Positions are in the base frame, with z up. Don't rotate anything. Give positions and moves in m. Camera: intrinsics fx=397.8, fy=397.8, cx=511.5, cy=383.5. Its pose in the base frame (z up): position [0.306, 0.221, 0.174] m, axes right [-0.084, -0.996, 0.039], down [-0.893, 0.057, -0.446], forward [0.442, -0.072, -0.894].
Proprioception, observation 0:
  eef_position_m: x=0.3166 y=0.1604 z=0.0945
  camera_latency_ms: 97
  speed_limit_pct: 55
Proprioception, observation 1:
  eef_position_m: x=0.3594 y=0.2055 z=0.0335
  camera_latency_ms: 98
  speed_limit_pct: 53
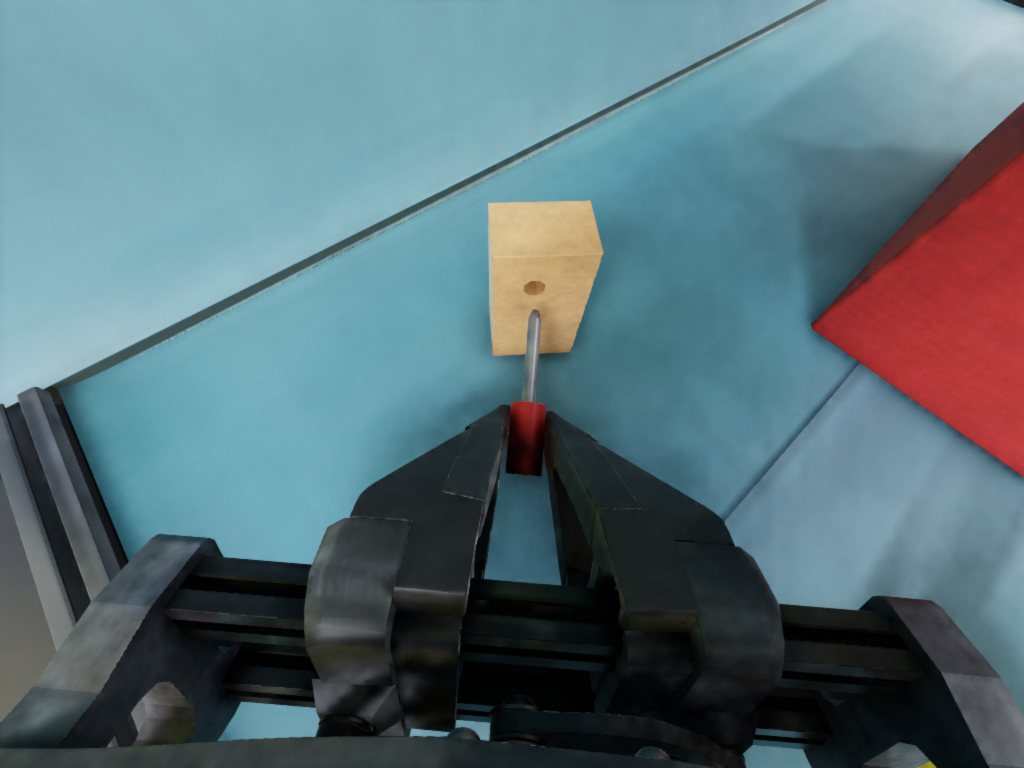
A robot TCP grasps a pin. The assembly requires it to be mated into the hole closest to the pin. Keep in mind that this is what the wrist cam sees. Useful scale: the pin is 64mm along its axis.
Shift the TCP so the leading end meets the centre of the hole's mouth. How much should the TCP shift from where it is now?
x=0.0071 y=0.0001 z=0.0049
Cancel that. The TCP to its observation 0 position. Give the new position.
x=0.3166 y=0.1604 z=0.0945
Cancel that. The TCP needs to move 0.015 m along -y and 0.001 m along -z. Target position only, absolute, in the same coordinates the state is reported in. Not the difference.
x=0.3594 y=0.1905 z=0.0325
